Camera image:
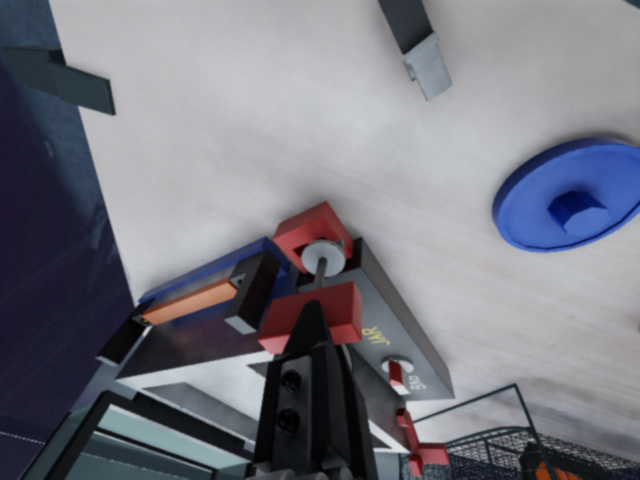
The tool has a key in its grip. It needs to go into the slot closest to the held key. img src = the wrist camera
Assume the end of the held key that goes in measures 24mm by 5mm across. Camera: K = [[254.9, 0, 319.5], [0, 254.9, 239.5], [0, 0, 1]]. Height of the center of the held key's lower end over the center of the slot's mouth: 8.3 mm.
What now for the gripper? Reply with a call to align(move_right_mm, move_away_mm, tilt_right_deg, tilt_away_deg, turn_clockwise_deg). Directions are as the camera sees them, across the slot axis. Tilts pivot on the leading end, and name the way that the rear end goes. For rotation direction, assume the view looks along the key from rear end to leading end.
align(-9.3, 11.9, 0, 6, -7)

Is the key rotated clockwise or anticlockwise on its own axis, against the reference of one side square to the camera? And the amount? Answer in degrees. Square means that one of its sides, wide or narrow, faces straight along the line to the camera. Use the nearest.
anticlockwise, 33 deg
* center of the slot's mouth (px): (311, 247)
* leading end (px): (325, 245)
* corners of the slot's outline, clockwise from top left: (292, 249), (324, 236), (330, 244), (298, 256)
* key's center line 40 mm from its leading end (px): (316, 291)
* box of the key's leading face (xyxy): [307, 237, 344, 253]
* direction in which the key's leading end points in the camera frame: [0.14, -0.56, 0.82]
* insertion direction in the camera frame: [0.15, -0.64, 0.75]
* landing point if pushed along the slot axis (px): (327, 237)
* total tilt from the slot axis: 6 deg
